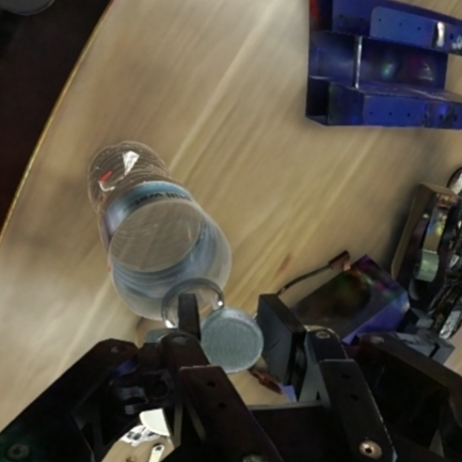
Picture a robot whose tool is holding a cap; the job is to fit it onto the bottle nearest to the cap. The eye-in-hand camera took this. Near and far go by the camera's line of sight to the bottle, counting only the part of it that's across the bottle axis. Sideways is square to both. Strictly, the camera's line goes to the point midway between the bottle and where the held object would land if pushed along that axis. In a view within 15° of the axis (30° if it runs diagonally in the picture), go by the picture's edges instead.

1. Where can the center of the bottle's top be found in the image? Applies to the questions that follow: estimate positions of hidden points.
(199, 320)

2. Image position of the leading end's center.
(227, 335)

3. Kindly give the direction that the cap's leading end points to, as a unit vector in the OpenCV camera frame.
[-0.05, -0.34, 0.94]

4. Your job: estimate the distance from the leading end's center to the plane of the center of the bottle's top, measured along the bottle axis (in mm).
12 mm

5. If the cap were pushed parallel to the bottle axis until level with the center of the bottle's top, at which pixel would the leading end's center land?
(218, 318)

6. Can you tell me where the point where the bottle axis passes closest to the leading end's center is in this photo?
(208, 338)

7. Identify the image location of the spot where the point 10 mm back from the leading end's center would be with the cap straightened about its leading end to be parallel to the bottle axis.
(236, 352)

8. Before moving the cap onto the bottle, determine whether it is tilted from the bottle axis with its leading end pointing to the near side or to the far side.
Far side

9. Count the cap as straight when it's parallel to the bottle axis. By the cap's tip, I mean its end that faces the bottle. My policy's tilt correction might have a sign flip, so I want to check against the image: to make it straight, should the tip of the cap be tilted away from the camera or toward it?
The tip should be tilted toward the camera.

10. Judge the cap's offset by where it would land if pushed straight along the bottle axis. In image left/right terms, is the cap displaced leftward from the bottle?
No

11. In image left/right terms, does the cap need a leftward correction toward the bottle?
Yes

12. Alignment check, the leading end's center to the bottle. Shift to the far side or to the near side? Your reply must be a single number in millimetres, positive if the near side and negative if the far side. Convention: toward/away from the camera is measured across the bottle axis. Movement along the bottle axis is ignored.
+4

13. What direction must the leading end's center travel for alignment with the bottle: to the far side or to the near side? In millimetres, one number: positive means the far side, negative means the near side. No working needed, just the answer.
-4

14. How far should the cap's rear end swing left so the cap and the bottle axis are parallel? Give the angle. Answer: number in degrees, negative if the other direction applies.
-3

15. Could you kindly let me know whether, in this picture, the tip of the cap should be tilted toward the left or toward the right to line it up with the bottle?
The tip should be tilted toward the left.
